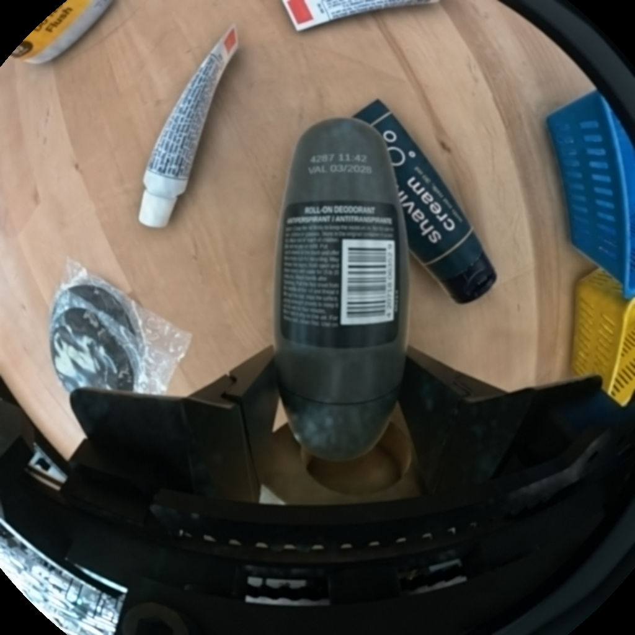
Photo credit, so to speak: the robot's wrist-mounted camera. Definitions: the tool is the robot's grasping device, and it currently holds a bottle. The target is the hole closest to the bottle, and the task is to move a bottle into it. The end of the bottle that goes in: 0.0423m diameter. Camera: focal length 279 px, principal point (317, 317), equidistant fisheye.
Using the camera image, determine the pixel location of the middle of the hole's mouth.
(356, 448)
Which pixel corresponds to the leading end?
(337, 435)
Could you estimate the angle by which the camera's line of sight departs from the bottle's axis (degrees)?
50°
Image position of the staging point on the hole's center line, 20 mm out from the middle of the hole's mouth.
(360, 412)
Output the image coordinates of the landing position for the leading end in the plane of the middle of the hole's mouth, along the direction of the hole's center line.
(337, 439)
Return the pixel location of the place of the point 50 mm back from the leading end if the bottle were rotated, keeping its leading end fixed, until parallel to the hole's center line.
(340, 322)
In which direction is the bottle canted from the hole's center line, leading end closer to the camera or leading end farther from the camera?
Closer
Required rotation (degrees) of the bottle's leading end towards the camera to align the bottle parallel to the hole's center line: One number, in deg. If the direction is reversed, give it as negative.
-8
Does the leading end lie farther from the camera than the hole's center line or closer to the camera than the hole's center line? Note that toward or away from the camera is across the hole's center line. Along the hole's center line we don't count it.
Farther
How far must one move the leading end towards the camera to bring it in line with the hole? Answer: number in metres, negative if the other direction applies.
0.0045
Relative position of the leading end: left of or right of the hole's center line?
Left
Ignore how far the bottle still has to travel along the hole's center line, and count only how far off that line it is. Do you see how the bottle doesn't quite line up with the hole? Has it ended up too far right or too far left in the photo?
It's ended up too far left.
